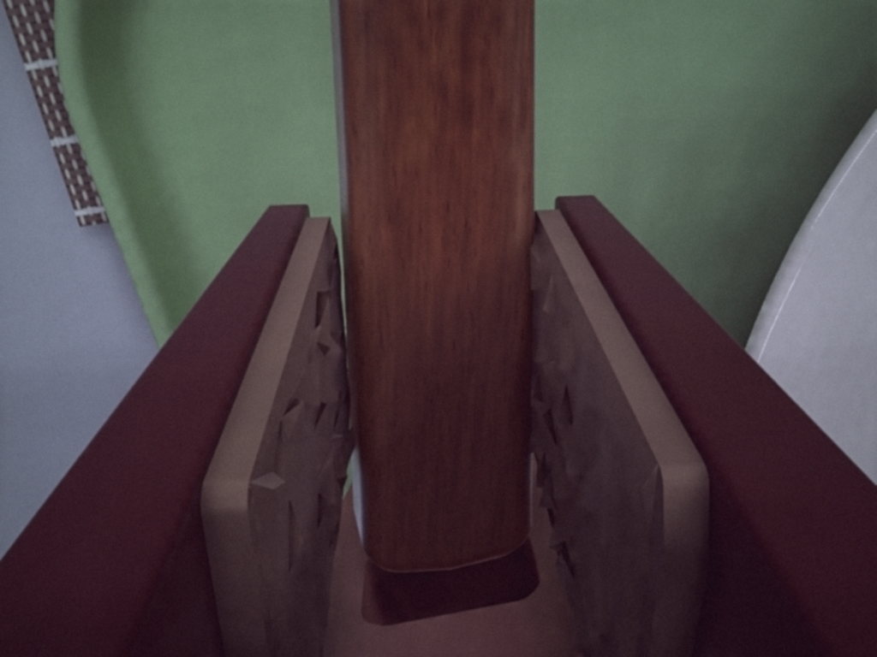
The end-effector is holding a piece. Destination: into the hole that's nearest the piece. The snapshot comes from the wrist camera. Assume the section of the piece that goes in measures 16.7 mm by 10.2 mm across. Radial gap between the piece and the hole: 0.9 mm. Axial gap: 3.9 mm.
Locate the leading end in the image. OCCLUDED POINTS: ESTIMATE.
[443, 547]
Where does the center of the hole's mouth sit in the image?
[448, 573]
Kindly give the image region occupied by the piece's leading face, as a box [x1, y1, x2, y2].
[373, 515, 518, 583]
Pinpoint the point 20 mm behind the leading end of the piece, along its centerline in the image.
[438, 370]
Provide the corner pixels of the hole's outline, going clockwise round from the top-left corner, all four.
[366, 553], [527, 521], [544, 596], [358, 631]
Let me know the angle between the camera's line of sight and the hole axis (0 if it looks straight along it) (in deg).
51 deg
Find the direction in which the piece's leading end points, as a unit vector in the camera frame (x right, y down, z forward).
[0.03, 0.92, 0.38]
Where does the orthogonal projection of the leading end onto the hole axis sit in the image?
[440, 543]
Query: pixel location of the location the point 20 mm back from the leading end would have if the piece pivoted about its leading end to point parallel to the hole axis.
[397, 374]
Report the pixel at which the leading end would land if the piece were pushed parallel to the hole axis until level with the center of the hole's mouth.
[451, 577]
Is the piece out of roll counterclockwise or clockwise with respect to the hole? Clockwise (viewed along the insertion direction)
counterclockwise
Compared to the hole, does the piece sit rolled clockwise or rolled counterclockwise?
counterclockwise
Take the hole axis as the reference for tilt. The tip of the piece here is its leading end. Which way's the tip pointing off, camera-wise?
Away from the camera.
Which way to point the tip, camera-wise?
Toward the camera.
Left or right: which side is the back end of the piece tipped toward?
Right
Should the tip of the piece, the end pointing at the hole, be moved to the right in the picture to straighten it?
Yes
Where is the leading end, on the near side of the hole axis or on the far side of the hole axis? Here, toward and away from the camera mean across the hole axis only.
near side
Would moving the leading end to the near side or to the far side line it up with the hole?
far side
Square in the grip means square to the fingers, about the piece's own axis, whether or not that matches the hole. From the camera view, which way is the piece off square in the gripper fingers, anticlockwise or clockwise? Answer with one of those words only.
anticlockwise
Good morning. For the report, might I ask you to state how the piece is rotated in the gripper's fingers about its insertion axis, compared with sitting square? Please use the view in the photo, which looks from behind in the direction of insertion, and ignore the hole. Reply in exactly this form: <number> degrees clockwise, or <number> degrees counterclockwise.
11 degrees counterclockwise
